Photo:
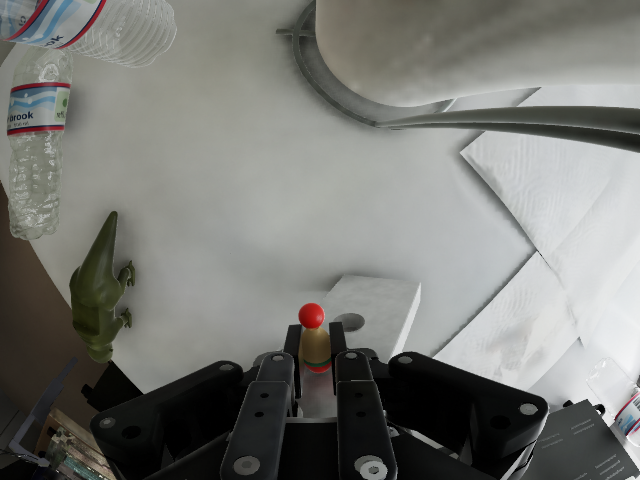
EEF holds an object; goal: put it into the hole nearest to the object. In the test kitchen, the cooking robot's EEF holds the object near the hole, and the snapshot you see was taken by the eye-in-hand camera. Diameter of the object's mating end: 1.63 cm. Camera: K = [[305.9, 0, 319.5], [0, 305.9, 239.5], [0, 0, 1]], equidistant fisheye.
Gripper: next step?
Tilt the object's tail end 9 degrees away from the camera, pivoting on its leading end. Move the object 7.1 mm away from the camera. Then slide it straight in.
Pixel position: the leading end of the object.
x=319, y=364
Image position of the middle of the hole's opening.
x=320, y=363
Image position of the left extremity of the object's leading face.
x=306, y=366
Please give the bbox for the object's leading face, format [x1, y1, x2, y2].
[306, 354, 332, 374]
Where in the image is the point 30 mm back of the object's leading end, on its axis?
x=312, y=323
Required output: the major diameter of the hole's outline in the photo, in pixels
38 px
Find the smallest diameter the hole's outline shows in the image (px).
25 px
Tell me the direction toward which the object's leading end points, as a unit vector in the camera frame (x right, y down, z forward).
[0.10, 0.87, 0.48]
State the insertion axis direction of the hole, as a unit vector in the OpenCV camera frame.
[0.12, 0.93, 0.34]
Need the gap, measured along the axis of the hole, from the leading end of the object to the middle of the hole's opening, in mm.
5.7 mm
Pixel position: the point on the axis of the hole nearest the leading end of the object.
x=318, y=355
